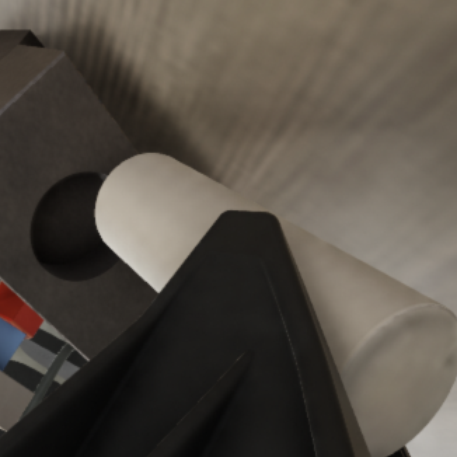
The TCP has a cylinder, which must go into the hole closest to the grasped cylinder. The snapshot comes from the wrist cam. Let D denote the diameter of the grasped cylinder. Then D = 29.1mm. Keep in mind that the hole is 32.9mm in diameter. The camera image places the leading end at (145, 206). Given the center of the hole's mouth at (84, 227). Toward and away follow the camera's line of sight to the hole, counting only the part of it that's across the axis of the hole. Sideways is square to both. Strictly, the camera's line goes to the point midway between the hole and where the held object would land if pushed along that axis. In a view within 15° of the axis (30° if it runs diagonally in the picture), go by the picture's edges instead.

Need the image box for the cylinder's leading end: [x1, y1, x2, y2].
[94, 152, 192, 256]

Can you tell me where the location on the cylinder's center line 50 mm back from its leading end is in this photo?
(254, 284)

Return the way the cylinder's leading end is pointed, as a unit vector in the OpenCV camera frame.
[-0.47, -0.38, 0.79]

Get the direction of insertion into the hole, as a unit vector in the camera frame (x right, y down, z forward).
[-0.53, -0.31, 0.79]

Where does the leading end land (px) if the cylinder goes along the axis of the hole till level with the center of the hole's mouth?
(111, 189)

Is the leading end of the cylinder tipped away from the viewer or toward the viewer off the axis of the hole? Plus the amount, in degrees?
Away, 1 deg

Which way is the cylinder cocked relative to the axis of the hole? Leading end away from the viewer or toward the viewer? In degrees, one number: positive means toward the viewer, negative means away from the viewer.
-1

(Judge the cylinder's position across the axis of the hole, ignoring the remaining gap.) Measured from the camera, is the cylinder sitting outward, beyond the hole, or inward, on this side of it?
Outward

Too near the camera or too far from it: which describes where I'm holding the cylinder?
Too far from it.

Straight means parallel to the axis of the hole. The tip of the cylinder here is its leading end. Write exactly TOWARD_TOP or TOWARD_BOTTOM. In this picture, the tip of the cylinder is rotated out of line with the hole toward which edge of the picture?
TOWARD_TOP

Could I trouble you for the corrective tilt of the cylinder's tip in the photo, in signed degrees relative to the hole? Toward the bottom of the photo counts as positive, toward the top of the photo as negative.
+5°
